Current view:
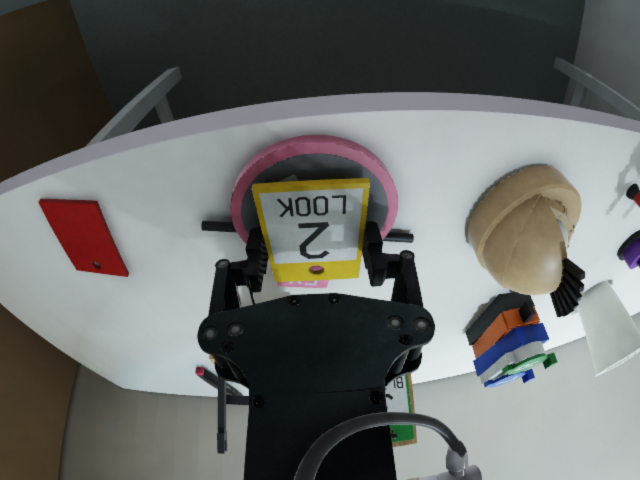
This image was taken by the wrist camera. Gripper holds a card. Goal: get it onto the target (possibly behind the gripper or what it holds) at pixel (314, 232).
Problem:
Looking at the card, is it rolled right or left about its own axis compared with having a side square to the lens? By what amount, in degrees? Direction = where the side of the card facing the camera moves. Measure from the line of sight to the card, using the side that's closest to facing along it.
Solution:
1 degree left

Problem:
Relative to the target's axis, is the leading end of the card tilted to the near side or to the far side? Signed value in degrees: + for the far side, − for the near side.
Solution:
-1

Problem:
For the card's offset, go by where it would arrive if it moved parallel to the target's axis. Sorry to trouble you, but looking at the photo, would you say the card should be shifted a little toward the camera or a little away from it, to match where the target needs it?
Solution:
away
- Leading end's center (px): [314, 235]
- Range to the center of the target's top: 17.7 cm
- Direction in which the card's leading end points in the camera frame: [-0.04, -0.75, 0.66]
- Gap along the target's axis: 8.4 mm
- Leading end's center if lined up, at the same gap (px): [314, 243]
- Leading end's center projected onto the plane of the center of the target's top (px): [313, 225]
